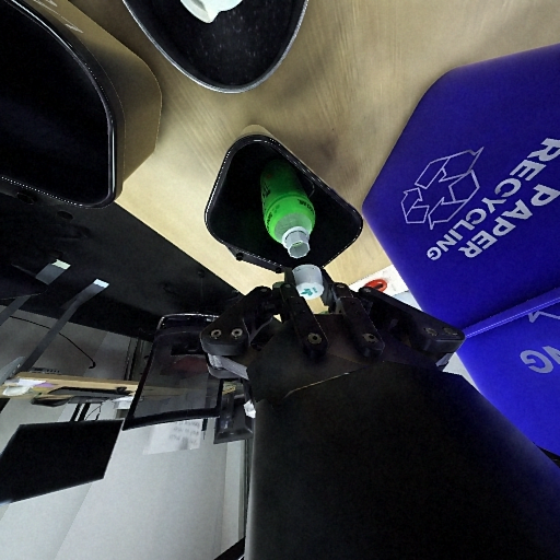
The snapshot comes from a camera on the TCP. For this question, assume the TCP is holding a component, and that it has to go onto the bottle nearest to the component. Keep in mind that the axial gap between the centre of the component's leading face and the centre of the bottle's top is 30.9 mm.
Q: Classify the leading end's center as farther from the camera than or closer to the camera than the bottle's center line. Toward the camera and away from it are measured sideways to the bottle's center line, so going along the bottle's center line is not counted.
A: farther
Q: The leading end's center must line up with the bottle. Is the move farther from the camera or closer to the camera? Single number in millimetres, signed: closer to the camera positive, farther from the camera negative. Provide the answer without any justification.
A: 5.2
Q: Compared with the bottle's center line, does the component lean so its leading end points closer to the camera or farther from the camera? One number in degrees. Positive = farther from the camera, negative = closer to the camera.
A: -2
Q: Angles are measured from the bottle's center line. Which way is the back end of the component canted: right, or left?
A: It's canted left.
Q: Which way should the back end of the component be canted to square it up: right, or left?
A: It should be canted right.
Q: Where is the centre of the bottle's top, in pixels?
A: [298, 249]
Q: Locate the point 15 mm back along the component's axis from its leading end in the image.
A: [307, 286]
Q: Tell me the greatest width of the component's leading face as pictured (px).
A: 30
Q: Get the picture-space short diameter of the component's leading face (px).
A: 18
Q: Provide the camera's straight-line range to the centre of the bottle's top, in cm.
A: 18.2 cm
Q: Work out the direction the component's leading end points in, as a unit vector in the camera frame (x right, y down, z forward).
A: [-0.02, -0.80, 0.60]
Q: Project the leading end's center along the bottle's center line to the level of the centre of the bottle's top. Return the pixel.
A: [299, 253]
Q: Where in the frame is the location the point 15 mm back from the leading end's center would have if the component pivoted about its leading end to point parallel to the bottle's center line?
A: [308, 286]
